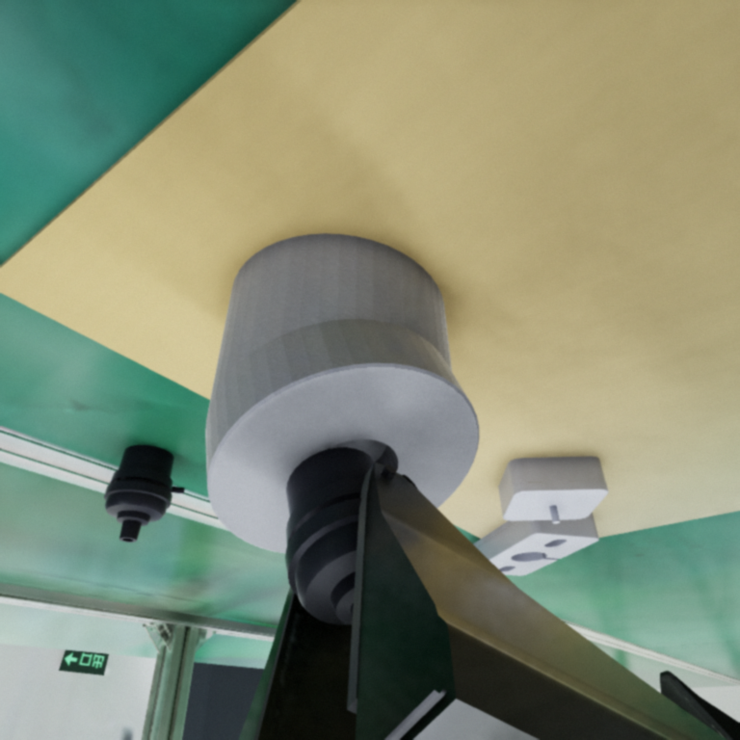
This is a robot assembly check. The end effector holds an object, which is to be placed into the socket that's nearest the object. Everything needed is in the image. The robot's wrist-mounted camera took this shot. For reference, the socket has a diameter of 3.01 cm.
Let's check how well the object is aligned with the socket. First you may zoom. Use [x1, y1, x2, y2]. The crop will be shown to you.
[190, 410, 430, 650]
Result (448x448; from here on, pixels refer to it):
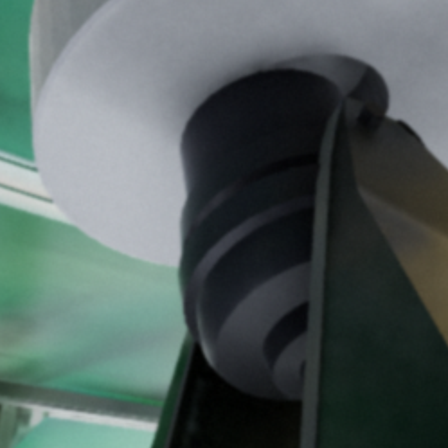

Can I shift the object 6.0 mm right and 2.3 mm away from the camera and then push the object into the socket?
Not yet. Swing the object's back end 6° away from the camera, pivoting on its leading end. Then make that move, and guide it straight in.

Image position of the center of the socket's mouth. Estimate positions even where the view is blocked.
[302, 119]

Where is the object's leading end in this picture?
[268, 137]

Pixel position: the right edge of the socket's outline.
[389, 92]

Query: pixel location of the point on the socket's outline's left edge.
[213, 146]

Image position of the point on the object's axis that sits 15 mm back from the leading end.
[290, 208]

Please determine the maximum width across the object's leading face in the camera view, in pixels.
179

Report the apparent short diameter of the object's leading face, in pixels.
125

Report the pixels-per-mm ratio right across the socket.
6.1

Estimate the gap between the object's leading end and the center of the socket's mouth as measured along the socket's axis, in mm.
3.5

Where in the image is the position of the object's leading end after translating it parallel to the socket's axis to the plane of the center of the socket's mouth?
[264, 121]

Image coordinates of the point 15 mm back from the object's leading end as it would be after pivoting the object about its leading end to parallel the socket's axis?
[289, 215]
